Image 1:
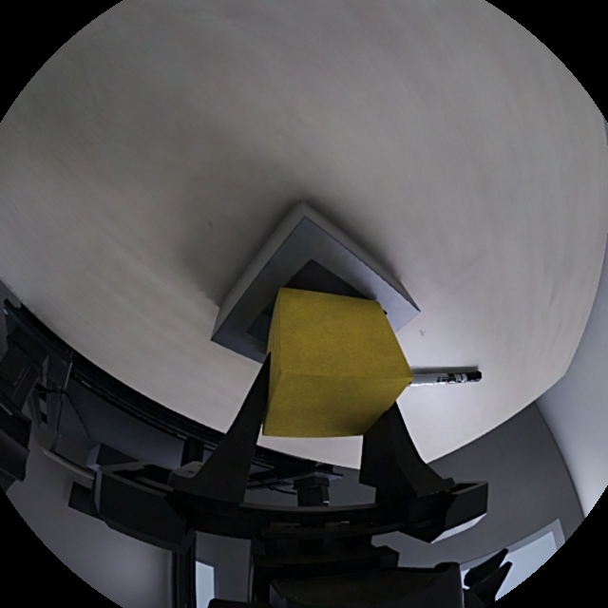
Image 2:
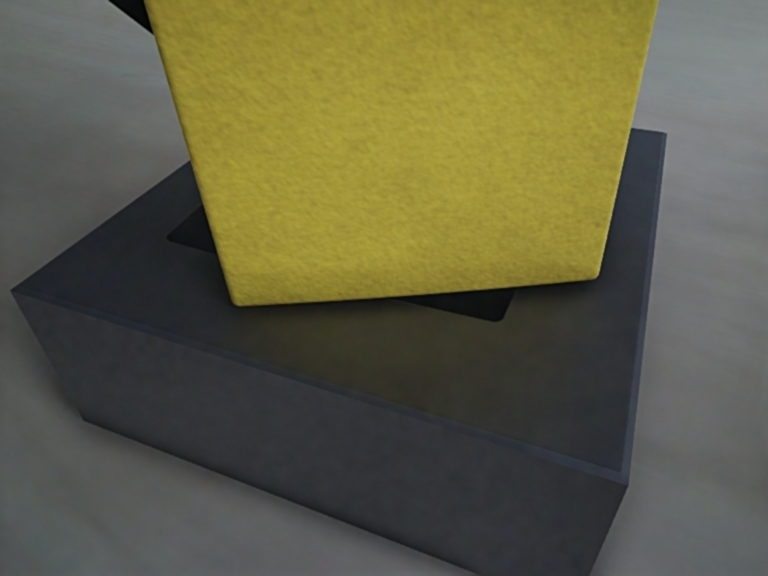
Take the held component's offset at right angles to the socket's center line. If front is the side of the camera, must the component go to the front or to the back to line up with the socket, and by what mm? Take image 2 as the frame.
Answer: To the back, 6.1 mm.
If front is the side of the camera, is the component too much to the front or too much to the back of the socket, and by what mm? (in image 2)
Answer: Too much to the front, 6.1 mm.
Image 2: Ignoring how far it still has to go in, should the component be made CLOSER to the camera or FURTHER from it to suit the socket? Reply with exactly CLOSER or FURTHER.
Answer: FURTHER
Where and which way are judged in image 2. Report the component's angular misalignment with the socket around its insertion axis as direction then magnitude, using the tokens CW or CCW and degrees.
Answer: CCW 26
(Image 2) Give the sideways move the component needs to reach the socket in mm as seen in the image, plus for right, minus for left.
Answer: -2.9 mm
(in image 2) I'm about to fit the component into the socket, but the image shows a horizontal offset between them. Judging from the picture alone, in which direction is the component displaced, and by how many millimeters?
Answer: Right, 2.9 mm.
